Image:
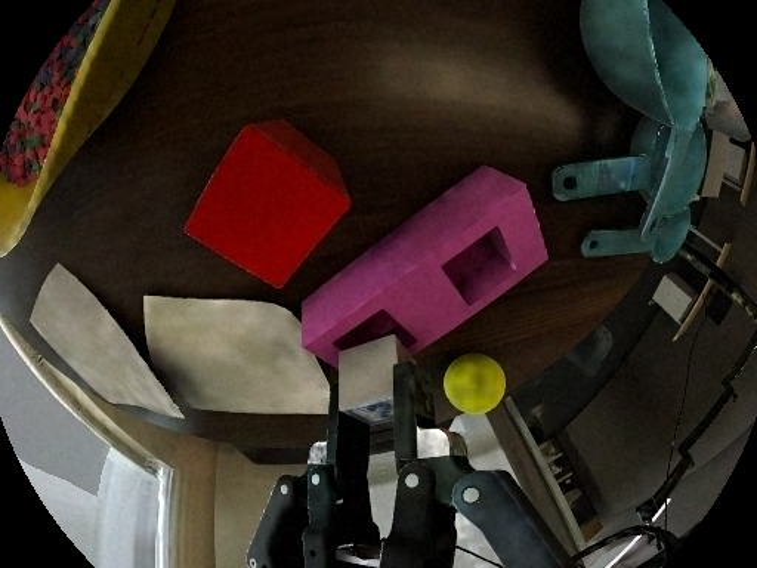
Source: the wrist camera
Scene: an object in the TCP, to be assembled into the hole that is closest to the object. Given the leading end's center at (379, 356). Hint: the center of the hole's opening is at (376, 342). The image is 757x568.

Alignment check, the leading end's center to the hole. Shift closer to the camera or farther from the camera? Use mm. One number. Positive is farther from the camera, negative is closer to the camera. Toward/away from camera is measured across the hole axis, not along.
-7
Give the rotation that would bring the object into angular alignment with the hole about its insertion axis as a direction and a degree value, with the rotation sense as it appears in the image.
anticlockwise 10 deg
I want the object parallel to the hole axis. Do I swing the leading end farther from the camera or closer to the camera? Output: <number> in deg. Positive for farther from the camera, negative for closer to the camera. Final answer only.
7
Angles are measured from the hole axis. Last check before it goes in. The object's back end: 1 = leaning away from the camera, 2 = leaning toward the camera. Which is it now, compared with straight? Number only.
1
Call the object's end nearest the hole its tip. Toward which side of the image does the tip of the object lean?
Right
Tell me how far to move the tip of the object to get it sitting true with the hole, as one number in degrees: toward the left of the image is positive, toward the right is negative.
7°
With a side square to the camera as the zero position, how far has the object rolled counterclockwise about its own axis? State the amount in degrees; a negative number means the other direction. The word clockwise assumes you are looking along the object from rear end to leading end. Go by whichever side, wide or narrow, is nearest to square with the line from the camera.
22
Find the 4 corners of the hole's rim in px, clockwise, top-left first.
(331, 343), (382, 307), (418, 341), (372, 370)
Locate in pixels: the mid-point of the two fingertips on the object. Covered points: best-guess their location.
(380, 378)
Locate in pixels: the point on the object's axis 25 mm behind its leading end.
(384, 406)
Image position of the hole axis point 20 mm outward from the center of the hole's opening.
(386, 377)
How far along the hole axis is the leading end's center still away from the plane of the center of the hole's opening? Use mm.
3 mm
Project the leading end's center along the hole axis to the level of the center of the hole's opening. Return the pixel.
(377, 351)
